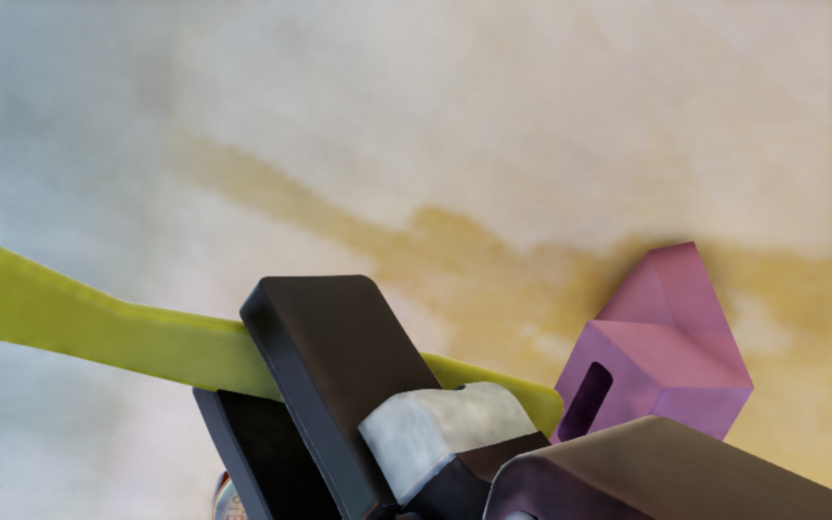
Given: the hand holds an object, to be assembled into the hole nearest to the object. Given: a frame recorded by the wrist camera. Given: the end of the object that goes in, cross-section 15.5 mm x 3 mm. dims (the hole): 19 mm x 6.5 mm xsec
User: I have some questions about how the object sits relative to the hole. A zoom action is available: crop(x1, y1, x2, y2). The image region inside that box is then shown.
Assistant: crop(480, 290, 710, 520)
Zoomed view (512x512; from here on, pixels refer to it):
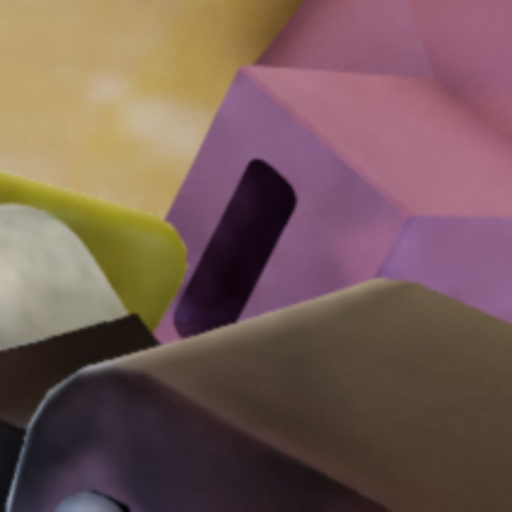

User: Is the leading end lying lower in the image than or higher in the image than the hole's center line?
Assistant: Lower

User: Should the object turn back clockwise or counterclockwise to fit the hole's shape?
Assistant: clockwise

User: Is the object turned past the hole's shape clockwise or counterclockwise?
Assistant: counterclockwise

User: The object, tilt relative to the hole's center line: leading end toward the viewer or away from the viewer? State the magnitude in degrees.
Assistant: 2° toward

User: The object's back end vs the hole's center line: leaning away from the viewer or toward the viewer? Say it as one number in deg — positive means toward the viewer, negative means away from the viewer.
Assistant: -2

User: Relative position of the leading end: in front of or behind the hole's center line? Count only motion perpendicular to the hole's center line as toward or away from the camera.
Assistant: In front

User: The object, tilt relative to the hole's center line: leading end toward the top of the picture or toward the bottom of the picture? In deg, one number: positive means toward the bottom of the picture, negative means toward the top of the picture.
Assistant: 11

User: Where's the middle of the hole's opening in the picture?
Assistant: (232, 261)

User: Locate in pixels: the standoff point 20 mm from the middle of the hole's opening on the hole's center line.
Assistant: (57, 263)

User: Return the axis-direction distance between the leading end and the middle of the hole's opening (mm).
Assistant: 11

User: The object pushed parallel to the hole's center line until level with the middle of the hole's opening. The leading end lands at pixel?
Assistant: (254, 299)

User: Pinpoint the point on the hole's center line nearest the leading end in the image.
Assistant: (141, 262)

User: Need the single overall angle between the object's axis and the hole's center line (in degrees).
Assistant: 11

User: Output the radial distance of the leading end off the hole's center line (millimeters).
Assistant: 4
